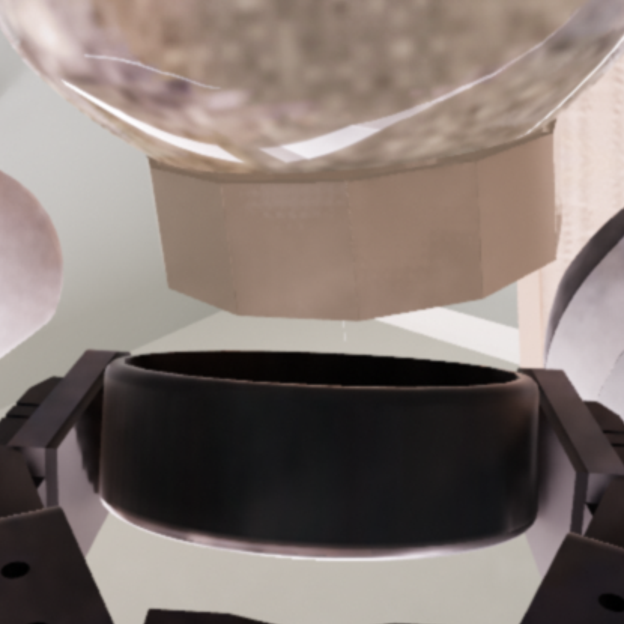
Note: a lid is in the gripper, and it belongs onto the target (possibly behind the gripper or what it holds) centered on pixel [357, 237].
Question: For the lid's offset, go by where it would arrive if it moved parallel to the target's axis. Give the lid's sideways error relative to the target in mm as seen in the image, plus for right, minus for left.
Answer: -7.5 mm
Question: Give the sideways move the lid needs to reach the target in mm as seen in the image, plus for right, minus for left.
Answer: +7.5 mm
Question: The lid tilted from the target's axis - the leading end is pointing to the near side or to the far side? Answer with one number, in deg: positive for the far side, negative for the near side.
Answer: 23
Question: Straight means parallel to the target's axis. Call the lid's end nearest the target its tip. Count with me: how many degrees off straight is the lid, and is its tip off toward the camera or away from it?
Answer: 23 degrees, away from the camera.
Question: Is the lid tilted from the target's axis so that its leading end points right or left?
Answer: Right
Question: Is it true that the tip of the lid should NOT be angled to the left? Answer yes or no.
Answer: no
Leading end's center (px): [319, 365]
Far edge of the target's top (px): [348, 183]
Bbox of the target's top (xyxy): [162, 182, 562, 321]
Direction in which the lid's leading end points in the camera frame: [0.04, -0.99, 0.10]
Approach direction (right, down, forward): [-0.10, -0.95, -0.28]
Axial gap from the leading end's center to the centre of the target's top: 20.7 mm
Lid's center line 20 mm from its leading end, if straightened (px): [331, 477]
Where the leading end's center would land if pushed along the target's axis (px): [306, 240]
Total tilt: 24 deg
